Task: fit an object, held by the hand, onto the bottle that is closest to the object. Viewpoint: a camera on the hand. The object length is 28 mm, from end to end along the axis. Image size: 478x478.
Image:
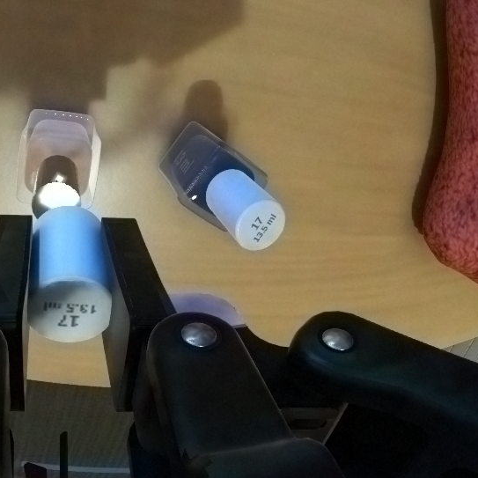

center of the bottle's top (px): (56, 205)
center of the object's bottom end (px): (68, 237)
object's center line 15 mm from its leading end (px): (68, 273)
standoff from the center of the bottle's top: 13.6 mm
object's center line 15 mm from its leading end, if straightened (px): (68, 270)
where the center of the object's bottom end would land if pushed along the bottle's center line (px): (67, 213)
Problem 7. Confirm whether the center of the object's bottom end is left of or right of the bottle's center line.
right
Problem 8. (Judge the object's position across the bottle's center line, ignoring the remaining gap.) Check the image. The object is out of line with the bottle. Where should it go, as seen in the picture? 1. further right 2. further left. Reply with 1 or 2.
2
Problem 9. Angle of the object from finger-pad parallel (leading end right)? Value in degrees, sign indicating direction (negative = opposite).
1
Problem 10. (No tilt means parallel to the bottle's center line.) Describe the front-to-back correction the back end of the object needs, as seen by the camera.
Leaning toward the camera
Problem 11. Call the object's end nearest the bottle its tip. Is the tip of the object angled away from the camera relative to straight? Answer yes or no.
no
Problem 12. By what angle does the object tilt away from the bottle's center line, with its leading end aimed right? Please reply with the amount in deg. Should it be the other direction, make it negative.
0
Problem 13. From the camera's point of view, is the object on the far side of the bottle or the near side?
The far side
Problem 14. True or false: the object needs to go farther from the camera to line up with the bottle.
False
